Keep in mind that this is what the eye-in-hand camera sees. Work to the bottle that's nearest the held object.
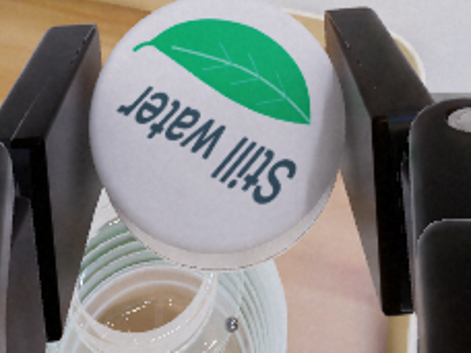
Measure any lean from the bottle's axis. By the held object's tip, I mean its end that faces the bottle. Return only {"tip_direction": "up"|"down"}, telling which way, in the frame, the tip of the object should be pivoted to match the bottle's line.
{"tip_direction": "down"}
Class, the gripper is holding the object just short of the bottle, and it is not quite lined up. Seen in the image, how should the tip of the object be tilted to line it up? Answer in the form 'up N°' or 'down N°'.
down 6°
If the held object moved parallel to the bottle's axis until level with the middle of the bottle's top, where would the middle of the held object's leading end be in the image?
(213, 194)
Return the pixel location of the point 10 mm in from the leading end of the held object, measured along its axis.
(218, 122)
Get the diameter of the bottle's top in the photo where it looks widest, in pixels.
182 px
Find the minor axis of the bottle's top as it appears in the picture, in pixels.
164 px
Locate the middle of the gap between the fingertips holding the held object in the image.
(217, 87)
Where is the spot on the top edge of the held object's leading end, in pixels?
(222, 27)
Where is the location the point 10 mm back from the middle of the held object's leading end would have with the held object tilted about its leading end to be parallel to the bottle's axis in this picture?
(223, 114)
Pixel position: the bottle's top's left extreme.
(54, 251)
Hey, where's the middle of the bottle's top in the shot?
(138, 252)
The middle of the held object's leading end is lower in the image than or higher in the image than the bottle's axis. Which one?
Higher
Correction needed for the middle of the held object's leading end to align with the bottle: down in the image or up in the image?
Down
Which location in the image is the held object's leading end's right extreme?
(338, 141)
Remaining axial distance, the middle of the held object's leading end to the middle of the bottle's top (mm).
Can't tell exactly when looking along the axis: about 13 to 28 mm. A side view would help.
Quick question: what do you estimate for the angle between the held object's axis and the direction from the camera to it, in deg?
13°
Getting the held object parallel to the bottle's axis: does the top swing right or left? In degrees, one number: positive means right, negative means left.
4
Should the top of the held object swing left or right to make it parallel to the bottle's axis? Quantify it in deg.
Right, 4°
